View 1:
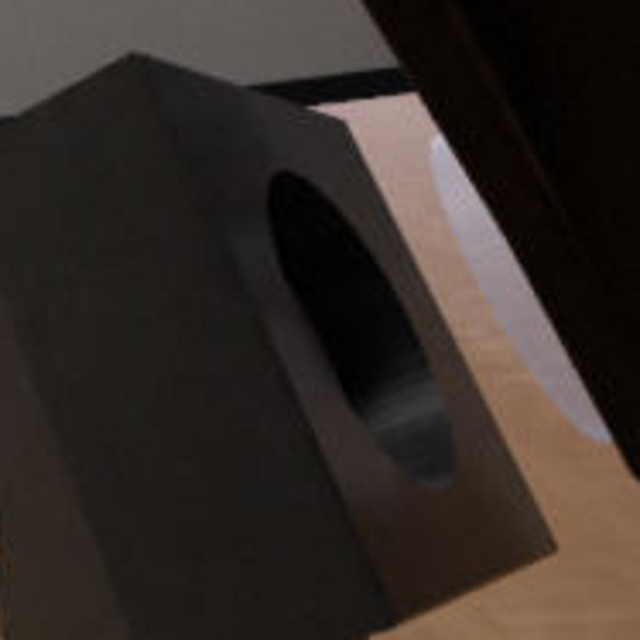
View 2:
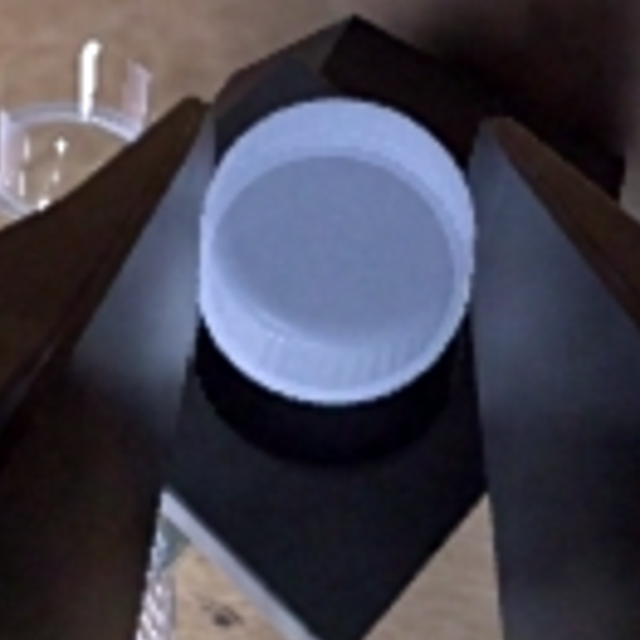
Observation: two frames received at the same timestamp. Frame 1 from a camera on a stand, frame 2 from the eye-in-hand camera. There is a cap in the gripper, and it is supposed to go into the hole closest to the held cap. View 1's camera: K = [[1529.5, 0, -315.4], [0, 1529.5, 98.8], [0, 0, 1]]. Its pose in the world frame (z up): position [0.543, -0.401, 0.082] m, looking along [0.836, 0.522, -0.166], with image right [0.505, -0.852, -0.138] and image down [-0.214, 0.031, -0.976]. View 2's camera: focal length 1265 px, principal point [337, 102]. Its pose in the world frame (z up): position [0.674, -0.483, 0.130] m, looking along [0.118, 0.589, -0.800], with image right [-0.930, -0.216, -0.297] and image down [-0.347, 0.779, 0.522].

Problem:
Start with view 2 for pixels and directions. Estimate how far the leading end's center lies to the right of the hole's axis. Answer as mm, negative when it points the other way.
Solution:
-0.8
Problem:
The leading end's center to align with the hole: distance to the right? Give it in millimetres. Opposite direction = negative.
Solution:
+0.8
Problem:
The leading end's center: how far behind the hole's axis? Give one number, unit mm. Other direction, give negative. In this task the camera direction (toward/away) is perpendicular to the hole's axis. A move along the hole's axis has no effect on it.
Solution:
+2.5
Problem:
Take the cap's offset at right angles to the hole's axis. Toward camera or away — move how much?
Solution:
2.5 mm toward the camera.
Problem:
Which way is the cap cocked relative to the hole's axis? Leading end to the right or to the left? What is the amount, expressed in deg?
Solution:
0°
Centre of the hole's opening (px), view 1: [362, 323]
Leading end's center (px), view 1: [521, 284]
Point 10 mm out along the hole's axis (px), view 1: [473, 278]
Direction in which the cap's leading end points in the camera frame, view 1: [-0.70, 0.46, 0.55]
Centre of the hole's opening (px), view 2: [328, 330]
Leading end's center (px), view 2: [331, 267]
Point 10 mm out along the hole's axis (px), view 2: [333, 300]
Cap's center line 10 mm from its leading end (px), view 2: [338, 230]
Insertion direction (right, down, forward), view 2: [-0.06, 0.47, 0.88]
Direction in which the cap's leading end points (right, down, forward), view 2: [-0.07, 0.46, 0.88]
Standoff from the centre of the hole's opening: 12.8 mm
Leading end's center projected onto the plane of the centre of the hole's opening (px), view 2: [324, 308]
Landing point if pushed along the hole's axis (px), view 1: [377, 340]
